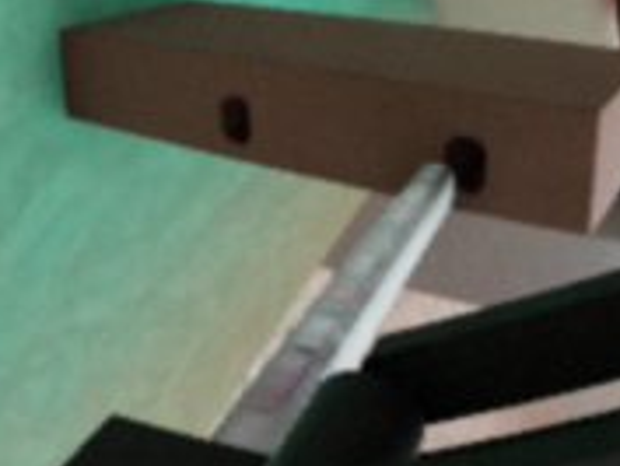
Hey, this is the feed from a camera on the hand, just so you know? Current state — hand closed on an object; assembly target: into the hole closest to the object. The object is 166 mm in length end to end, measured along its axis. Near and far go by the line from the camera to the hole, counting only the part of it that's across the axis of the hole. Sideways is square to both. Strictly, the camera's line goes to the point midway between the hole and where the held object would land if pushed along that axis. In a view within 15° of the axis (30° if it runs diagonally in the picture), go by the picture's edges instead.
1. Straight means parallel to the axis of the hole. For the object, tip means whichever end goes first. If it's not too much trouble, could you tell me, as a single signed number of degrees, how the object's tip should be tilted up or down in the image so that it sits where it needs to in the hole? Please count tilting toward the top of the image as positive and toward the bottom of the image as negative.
-7.2°
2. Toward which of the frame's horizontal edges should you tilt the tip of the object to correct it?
Toward the bottom edge
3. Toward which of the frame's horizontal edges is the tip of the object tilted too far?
Toward the top edge
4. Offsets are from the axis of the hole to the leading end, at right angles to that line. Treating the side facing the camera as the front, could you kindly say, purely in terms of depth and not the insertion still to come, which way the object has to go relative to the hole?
Toward the front
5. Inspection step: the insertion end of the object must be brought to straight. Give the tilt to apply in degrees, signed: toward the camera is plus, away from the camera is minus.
10.8°
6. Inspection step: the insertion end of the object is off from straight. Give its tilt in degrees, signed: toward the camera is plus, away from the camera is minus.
-10.8°
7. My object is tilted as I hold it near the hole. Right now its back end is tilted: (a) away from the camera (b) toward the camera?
b
